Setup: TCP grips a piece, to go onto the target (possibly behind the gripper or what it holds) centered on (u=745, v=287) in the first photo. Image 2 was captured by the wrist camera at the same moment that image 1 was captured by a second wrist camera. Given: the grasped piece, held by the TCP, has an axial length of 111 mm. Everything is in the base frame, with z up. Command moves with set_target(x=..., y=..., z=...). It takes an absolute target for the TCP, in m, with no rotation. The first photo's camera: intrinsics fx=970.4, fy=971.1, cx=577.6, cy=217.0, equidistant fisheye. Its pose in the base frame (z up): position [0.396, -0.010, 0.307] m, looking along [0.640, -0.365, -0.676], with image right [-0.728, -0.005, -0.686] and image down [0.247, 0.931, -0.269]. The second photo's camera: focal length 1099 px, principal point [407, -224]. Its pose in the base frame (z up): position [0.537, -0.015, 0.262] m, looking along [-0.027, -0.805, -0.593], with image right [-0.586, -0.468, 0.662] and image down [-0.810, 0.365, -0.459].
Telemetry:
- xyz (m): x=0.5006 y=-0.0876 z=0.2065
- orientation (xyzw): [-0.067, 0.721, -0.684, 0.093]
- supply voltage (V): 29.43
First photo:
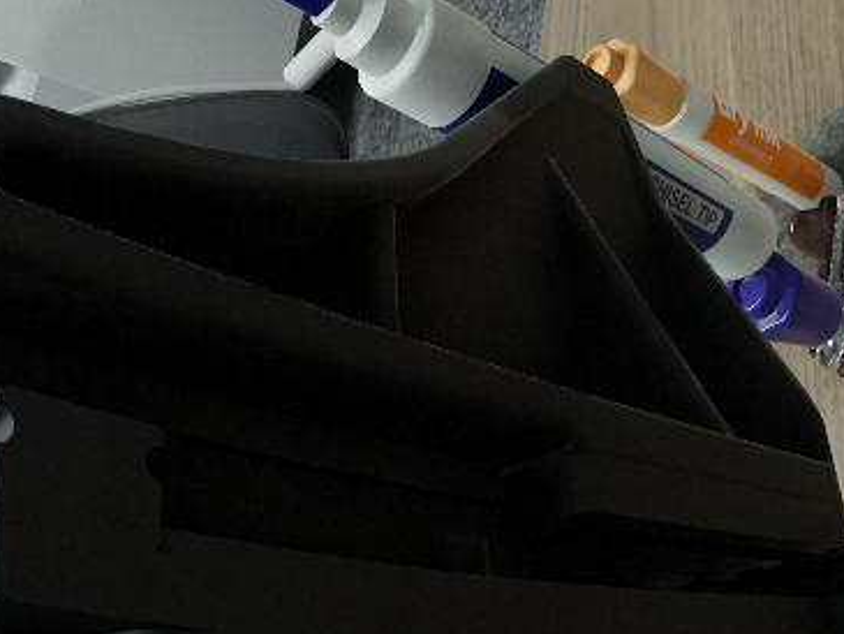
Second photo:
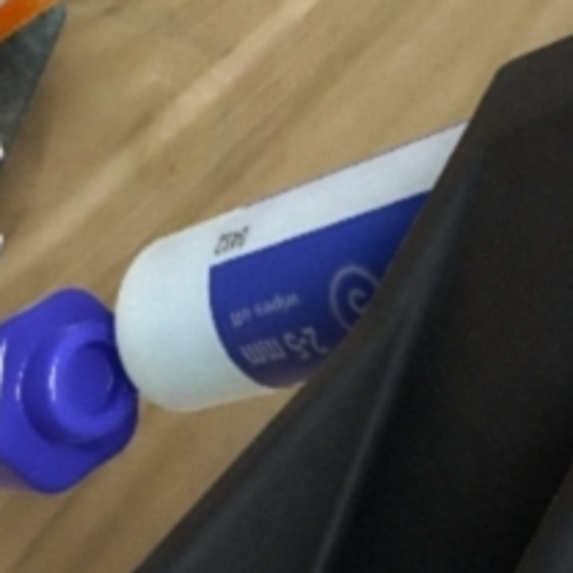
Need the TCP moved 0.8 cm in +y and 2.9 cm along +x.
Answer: set_target(x=0.5296, y=-0.0796, z=0.2065)
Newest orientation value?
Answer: [-0.067, 0.721, -0.684, 0.093]
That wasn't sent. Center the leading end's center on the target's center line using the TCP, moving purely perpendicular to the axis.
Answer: set_target(x=0.5027, y=-0.0784, z=0.2065)
